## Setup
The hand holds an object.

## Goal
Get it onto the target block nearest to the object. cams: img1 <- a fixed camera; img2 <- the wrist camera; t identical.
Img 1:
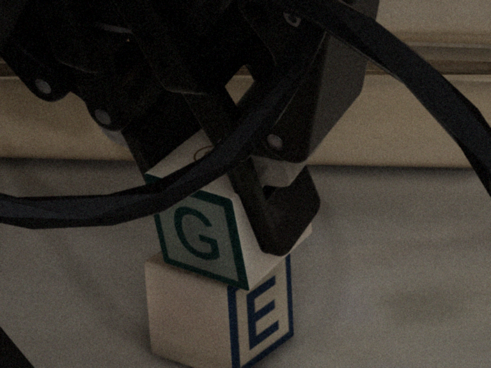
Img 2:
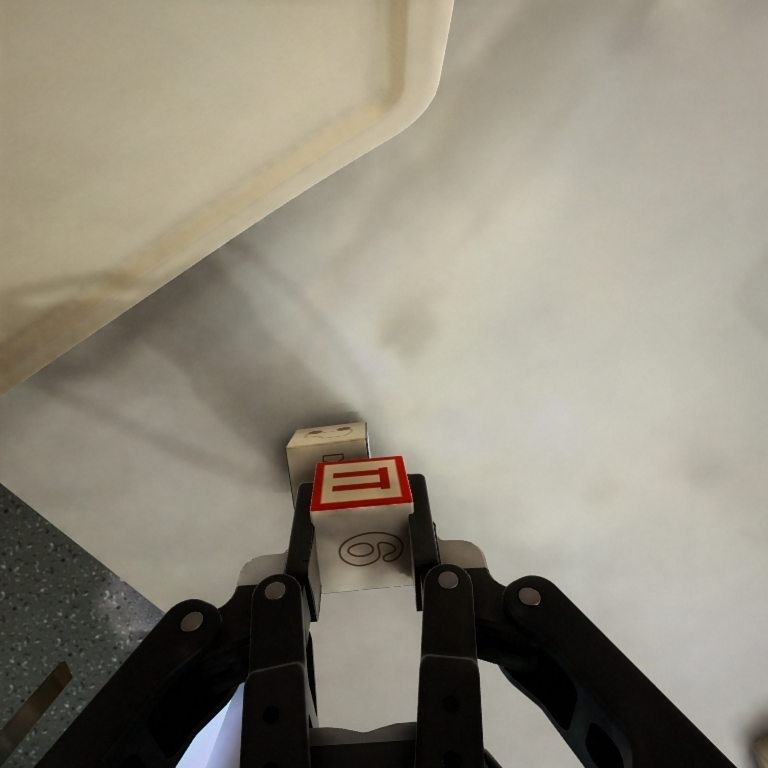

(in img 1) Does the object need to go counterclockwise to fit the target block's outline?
Yes
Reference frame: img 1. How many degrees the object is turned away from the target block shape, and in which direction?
3° clockwise
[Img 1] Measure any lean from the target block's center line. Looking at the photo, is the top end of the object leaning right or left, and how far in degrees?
Left, 6°
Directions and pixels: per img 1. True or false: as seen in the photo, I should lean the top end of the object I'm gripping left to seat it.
False
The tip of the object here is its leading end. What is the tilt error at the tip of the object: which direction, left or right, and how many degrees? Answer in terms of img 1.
Right, 6°
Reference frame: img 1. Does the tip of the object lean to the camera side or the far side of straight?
It leans to the far side, by 9°.
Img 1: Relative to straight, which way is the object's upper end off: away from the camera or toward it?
Its upper end is off toward the camera.
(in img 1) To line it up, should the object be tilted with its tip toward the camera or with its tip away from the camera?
Tilt it 9° with its tip toward the camera.
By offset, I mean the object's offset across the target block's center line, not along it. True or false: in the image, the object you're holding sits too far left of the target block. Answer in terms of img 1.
False
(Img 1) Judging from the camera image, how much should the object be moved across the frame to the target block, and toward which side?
6 mm toward the left
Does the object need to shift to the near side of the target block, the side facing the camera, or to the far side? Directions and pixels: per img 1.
far
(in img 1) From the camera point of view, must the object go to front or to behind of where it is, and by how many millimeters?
To behind, 10 mm
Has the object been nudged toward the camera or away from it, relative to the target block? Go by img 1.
Toward it
